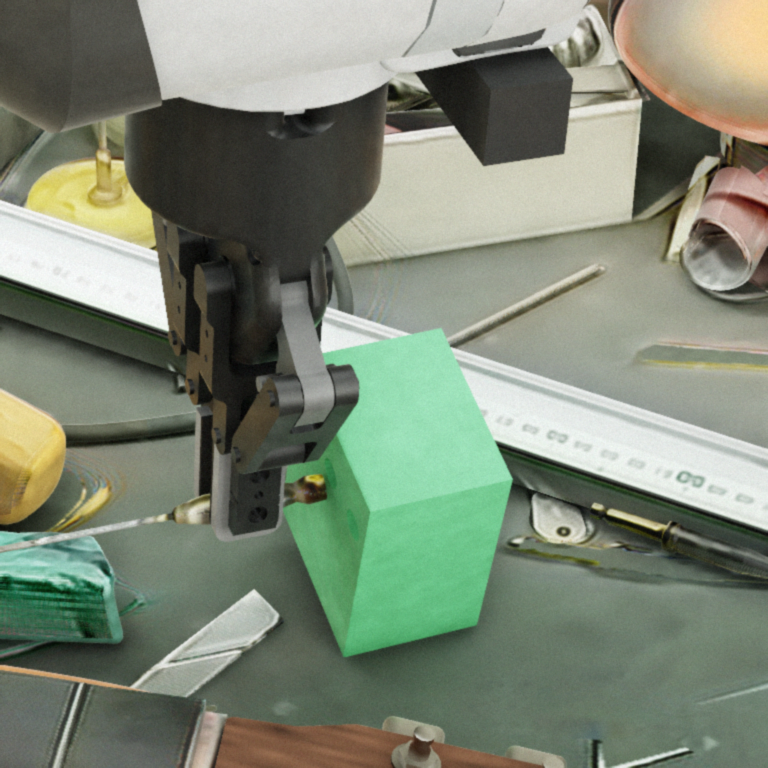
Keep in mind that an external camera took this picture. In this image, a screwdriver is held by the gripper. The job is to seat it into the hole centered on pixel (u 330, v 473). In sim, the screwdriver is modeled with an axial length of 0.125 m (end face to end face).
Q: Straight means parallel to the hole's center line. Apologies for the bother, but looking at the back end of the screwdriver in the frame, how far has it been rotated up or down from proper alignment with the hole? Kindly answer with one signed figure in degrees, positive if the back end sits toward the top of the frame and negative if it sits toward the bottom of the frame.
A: +2°

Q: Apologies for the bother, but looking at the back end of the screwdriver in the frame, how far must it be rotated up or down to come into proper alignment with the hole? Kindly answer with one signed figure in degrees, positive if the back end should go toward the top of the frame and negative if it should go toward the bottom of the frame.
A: -2°

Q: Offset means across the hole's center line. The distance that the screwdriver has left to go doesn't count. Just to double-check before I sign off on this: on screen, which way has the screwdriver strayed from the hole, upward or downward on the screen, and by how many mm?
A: Downward, 4 mm

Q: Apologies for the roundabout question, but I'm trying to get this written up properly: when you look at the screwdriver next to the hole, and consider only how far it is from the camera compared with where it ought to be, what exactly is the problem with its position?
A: It's too far from the camera
